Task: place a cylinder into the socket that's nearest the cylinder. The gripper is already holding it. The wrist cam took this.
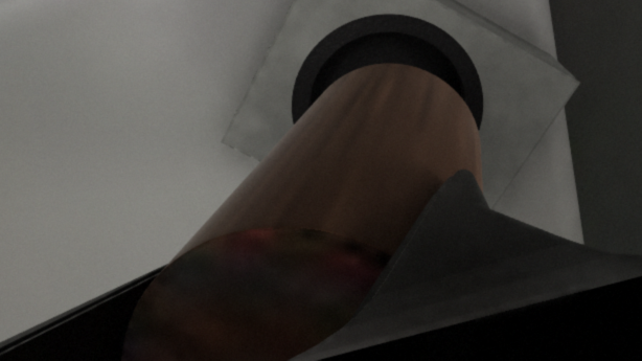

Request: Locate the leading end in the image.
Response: (390, 150)

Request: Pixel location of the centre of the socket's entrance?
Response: (387, 109)

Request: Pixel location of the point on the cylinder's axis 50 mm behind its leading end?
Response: (360, 236)

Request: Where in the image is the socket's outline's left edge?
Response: (309, 119)

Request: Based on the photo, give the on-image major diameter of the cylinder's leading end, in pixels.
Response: 178 px

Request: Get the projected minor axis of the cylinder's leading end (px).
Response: 167 px

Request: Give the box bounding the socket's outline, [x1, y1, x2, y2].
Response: [309, 32, 466, 180]

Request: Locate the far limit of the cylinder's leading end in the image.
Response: (399, 232)

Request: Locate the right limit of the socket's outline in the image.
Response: (465, 99)

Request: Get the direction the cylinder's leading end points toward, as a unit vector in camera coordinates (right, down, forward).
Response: [0.14, -0.28, 0.95]

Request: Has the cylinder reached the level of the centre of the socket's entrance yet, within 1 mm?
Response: No

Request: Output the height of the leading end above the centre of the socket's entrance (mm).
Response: 32.2 mm

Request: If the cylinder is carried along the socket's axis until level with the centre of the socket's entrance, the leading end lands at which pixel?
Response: (385, 108)

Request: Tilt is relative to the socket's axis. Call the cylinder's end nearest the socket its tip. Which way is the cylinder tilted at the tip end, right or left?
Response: Right

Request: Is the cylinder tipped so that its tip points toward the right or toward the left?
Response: Its tip points toward the right.

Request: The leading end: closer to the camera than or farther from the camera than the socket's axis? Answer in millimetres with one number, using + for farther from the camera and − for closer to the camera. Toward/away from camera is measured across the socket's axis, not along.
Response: -0.3

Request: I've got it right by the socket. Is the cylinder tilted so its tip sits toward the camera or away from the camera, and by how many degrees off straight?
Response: Tip away from the camera, 5°
